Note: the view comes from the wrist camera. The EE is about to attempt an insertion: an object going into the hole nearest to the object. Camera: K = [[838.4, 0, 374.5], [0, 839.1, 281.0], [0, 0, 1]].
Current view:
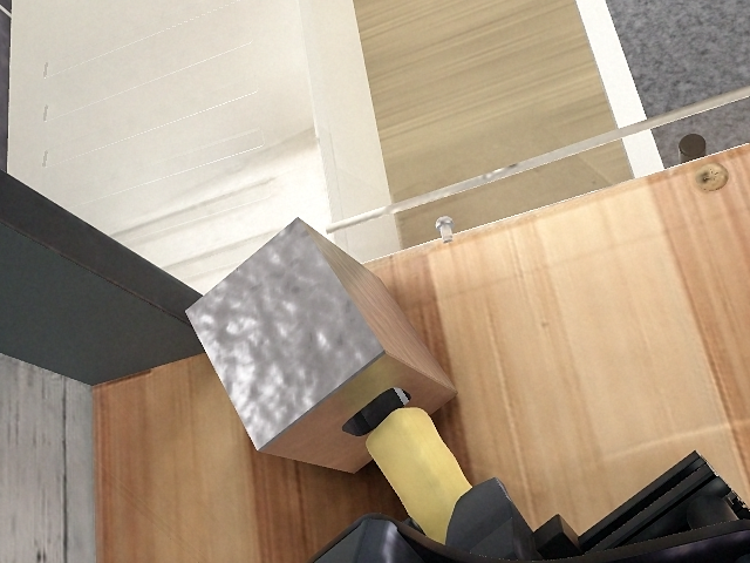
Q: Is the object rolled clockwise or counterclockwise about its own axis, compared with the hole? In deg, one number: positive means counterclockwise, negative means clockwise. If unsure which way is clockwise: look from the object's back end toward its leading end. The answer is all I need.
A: 20
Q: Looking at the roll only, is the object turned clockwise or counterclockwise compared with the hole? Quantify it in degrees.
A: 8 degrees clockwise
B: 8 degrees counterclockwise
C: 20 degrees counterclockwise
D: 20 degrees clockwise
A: C
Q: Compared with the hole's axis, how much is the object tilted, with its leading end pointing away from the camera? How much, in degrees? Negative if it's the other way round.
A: -1
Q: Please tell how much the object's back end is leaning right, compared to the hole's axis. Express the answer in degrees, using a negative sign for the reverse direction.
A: 1
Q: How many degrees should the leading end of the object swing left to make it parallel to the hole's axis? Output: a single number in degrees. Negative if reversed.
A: -1
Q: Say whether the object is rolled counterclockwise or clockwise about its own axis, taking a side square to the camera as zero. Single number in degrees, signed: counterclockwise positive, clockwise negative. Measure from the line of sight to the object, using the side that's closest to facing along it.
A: 34
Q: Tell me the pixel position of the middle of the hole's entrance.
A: [376, 412]
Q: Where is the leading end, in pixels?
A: [390, 421]
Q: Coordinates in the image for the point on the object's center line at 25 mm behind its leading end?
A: [450, 514]
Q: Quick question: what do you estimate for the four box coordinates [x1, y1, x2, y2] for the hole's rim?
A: [341, 387, 410, 436]
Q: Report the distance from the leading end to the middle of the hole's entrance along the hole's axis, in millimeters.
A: 4 mm
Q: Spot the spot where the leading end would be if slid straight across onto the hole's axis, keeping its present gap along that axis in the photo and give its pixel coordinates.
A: [384, 425]
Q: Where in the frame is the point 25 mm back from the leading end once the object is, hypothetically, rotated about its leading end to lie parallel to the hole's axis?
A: [449, 515]
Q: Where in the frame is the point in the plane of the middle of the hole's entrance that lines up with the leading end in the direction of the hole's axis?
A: [382, 408]
